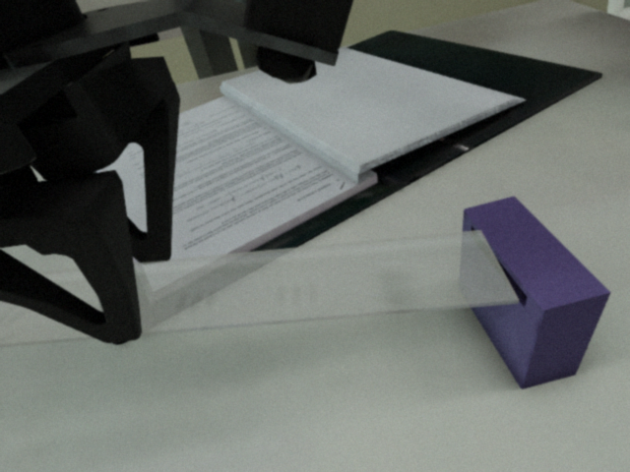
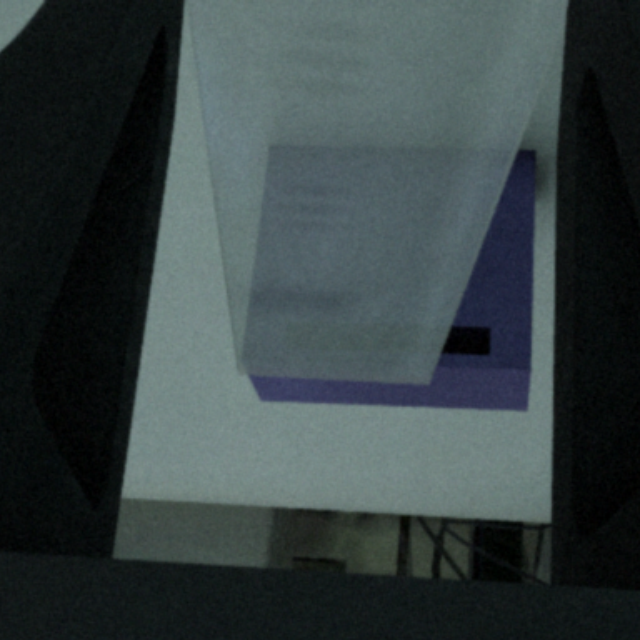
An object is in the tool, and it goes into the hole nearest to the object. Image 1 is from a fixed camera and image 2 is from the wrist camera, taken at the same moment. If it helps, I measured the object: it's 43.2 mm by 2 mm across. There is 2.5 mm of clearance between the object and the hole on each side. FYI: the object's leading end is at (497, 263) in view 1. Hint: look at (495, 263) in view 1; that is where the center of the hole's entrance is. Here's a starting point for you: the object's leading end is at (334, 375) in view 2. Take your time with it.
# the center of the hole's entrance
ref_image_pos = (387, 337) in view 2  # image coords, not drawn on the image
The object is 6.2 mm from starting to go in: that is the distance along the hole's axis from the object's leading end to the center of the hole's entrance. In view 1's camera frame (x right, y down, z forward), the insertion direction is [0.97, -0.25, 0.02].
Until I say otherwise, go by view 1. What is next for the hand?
Tilt the object's tail end 10° down in the image and 3° towards the camera, pivoting on its leading end. Turn it 2° clockwise, as seen from its tail end. Shift the object 0.0164 m away from the camera. Then push it straight in.
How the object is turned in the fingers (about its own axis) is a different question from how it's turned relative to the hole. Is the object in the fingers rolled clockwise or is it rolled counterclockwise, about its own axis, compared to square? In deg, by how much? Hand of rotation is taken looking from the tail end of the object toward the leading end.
Counterclockwise, 1°
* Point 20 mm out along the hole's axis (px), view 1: (453, 274)
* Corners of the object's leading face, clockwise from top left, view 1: (480, 229), (519, 299), (518, 303), (480, 233)
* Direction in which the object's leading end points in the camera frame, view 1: [0.99, -0.10, -0.05]
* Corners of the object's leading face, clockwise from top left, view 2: (238, 366), (429, 376), (429, 384), (238, 374)
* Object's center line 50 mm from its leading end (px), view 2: (343, 295)
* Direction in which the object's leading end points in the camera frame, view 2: [-0.10, 0.33, 0.94]
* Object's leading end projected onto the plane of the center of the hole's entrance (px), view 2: (337, 385)
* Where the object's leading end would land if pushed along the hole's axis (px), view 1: (512, 259)
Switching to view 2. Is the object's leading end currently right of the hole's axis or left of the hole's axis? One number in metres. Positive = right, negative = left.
-0.0139
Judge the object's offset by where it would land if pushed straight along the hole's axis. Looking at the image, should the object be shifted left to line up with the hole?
No
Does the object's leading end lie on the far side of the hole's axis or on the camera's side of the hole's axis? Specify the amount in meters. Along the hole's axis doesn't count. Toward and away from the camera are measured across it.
Camera's side, 0.0087 m
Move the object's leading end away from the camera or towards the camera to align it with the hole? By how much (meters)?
Away, 0.0087 m
